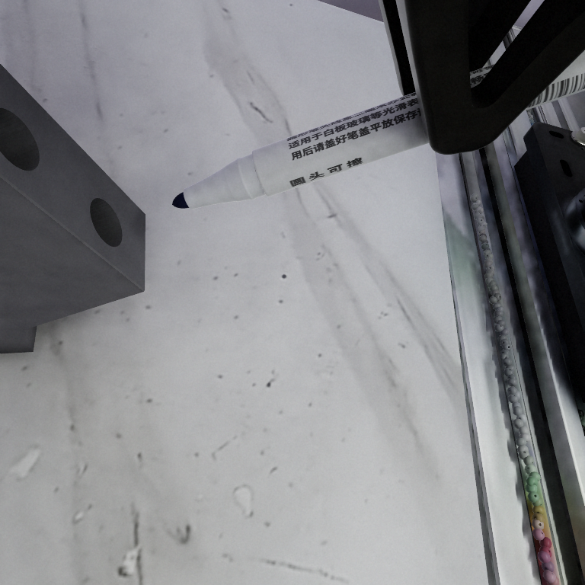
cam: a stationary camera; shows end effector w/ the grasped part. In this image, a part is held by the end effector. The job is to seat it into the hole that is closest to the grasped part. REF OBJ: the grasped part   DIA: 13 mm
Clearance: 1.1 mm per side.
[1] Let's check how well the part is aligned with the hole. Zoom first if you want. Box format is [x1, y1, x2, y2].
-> [90, 10, 450, 370]
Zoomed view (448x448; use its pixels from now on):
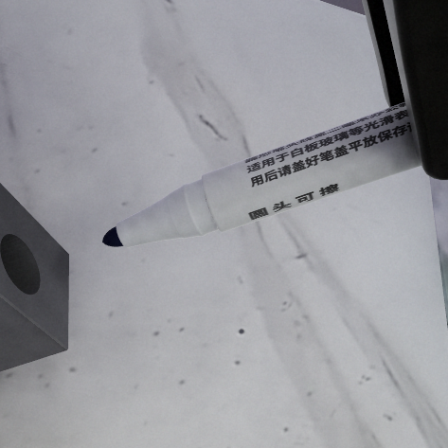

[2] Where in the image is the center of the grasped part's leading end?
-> (102,242)

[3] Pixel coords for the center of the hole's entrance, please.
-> (21,264)

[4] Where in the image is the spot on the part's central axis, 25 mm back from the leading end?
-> (204,206)

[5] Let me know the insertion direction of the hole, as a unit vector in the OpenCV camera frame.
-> [-0.94, 0.28, 0.19]

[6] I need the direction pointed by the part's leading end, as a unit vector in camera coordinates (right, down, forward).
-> [-0.94, 0.28, 0.19]

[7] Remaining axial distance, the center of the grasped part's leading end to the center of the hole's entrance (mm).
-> 23.6 mm

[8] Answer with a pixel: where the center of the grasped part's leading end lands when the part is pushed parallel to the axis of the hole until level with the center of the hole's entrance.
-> (13,273)

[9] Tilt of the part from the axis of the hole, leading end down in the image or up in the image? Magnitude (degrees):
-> 0.3° up

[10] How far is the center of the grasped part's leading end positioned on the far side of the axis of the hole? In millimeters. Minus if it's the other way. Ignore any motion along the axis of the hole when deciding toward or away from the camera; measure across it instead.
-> -5.3

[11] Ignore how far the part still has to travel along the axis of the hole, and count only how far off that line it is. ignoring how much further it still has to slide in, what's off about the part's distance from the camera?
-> it's too close
